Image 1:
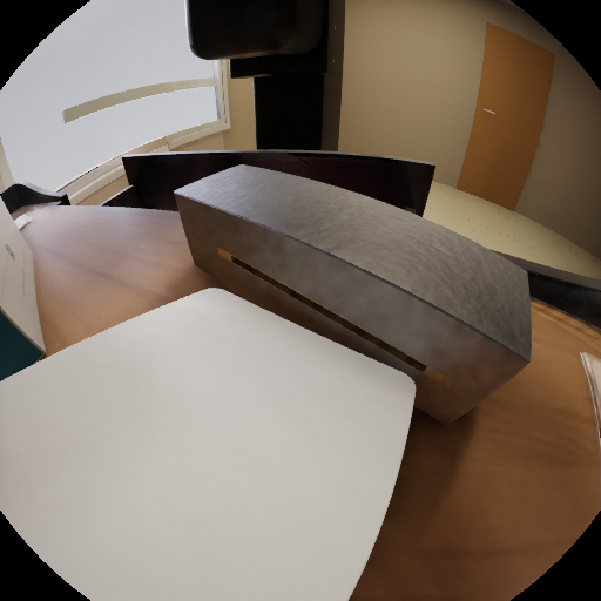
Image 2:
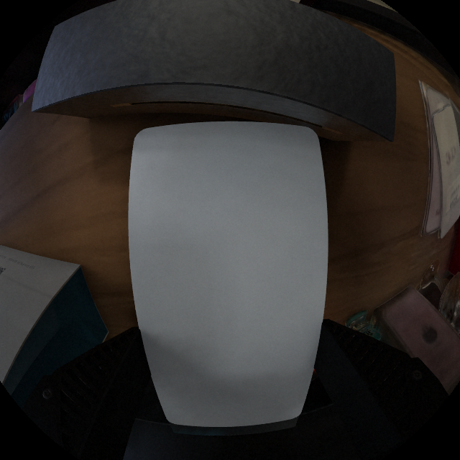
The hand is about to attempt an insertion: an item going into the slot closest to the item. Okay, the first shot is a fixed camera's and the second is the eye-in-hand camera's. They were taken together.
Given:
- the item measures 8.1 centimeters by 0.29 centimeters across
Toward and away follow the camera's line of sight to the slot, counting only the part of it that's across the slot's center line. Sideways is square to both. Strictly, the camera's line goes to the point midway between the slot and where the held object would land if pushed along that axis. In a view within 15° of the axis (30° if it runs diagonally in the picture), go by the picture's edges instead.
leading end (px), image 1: (302, 330)
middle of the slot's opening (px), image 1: (313, 305)
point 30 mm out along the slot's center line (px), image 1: (246, 369)
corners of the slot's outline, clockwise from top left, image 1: (230, 254), (429, 367), (424, 373), (232, 261)
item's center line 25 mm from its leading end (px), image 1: (258, 369)
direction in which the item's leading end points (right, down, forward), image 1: [0.46, -0.30, 0.83]
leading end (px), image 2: (226, 122)
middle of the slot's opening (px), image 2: (228, 105)
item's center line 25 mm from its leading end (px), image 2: (228, 177)
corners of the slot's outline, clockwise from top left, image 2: (128, 103), (326, 127), (322, 128), (131, 105)
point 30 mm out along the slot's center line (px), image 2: (218, 179)
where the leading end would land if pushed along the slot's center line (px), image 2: (228, 110)
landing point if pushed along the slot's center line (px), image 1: (313, 320)

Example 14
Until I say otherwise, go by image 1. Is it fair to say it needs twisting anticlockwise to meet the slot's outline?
No

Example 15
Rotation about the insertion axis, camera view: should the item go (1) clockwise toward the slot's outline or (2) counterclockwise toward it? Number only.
1

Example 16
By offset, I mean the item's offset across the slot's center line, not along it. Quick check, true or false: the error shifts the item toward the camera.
False

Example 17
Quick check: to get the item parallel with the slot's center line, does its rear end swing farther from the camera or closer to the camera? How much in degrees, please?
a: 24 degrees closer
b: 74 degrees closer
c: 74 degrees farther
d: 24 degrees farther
d

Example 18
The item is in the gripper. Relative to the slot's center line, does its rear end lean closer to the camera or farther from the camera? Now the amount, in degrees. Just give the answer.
24 degrees closer

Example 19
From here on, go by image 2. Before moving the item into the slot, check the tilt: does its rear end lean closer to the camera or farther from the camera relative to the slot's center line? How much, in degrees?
23 degrees closer
